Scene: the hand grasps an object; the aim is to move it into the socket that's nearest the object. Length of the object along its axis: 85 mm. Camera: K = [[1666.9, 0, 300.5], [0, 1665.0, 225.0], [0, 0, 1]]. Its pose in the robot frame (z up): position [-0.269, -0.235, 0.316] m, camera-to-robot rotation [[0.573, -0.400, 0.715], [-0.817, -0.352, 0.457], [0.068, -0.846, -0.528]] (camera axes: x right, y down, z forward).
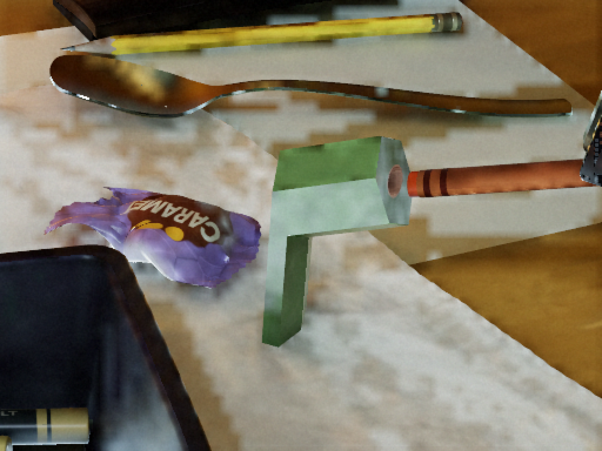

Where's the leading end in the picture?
x=409, y=184

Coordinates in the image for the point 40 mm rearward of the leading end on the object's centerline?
x=543, y=175

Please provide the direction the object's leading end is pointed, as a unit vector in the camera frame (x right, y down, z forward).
[-0.97, 0.06, 0.24]

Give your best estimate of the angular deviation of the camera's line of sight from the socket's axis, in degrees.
67.7 degrees

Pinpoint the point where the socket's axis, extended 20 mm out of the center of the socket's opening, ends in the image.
x=457, y=172

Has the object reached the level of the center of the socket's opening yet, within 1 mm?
no

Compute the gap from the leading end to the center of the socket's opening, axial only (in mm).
4.3 mm

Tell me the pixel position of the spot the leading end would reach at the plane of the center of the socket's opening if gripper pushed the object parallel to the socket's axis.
x=396, y=186

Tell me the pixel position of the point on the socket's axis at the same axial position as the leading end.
x=408, y=179

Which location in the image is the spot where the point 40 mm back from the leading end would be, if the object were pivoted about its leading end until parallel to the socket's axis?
x=537, y=168

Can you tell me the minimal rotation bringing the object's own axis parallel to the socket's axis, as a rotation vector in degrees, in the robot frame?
[-7, -5, -8]

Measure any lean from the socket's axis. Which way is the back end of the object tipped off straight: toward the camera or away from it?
The back end is tipped away from the camera.

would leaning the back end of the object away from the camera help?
no

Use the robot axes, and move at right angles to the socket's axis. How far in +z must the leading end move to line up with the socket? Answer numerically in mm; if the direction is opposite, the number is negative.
+1.5

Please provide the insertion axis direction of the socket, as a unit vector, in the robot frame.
[-0.25, 0.89, -0.38]

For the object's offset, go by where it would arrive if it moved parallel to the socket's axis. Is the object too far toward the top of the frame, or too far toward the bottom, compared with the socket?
Too far toward the bottom
